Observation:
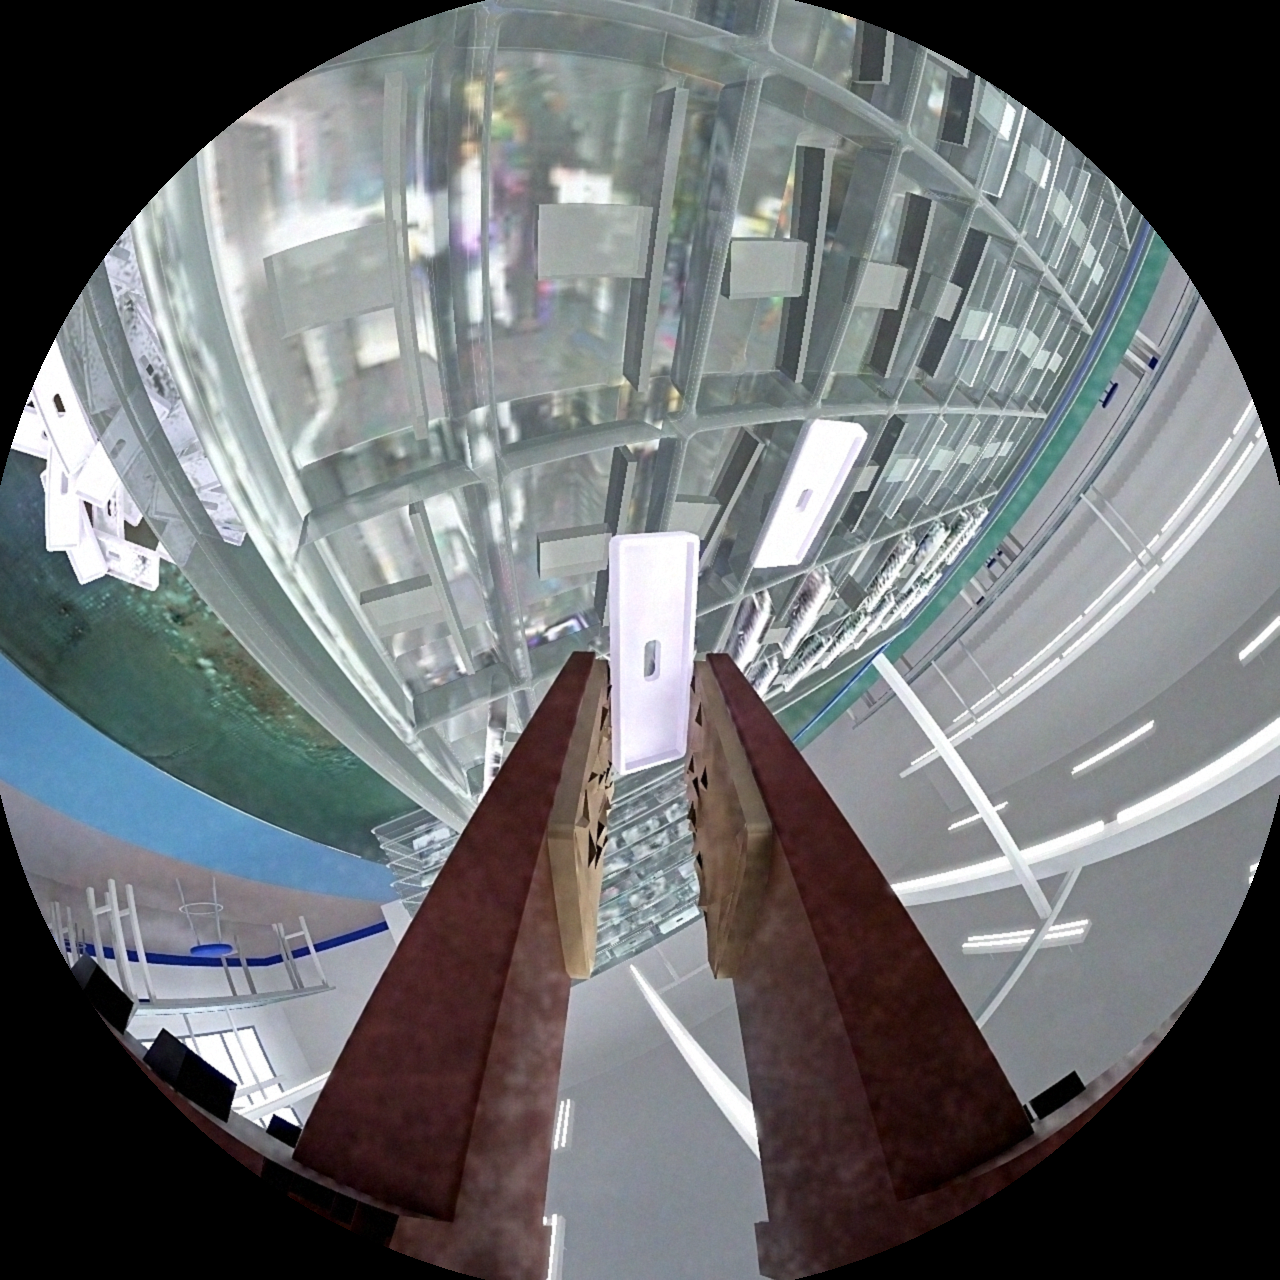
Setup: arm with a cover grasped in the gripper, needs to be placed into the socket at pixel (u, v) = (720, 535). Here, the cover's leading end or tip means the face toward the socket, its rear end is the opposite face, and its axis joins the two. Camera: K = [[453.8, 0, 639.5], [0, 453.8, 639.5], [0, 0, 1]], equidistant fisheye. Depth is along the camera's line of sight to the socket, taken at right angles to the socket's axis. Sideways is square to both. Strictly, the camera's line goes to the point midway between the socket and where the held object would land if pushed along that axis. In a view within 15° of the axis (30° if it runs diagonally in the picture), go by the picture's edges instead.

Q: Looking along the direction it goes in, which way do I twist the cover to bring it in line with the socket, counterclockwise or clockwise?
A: Twist it 11° counterclockwise.
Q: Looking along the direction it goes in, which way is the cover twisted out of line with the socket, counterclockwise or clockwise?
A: It's twisted 11° clockwise out of line.
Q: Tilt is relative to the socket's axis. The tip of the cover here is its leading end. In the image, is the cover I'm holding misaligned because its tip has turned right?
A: No
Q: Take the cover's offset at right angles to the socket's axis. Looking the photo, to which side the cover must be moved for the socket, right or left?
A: Right
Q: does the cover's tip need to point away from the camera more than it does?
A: no
